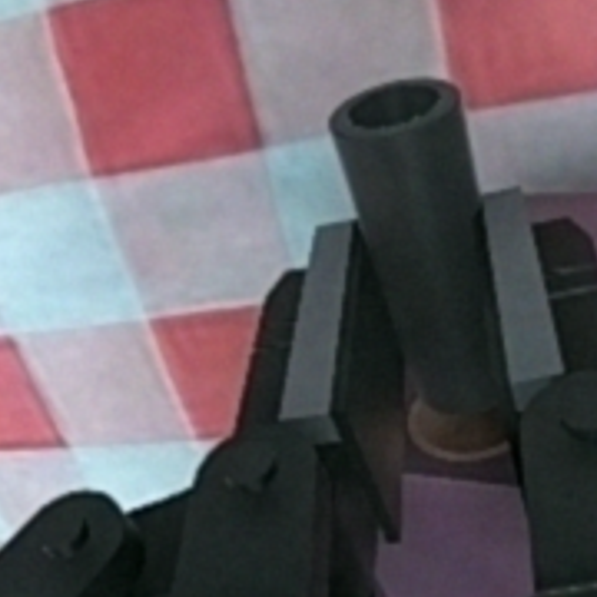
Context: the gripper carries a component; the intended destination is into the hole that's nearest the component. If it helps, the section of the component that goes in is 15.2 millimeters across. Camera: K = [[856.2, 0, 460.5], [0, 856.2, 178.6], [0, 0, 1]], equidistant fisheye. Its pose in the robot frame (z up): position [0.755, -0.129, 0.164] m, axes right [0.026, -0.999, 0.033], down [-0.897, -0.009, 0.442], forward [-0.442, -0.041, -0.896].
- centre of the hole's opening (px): [474, 410]
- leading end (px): [466, 384]
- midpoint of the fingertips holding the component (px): [436, 294]
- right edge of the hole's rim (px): [532, 395]
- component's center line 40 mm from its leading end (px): [402, 140]
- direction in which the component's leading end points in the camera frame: [0.19, 0.86, 0.48]
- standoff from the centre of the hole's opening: 5.4 mm
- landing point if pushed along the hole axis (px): [473, 411]
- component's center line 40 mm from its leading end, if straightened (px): [398, 134]
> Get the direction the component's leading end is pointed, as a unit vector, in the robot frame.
[-0.97, -0.22, -0.04]
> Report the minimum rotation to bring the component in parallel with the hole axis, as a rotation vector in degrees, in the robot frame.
[-1, 2, 1]
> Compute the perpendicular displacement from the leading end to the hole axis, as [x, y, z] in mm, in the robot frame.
[0.0, -0.2, -0.1]
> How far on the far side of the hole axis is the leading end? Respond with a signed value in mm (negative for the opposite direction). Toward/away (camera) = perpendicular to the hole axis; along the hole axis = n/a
-0.1
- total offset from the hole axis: 0.2 mm
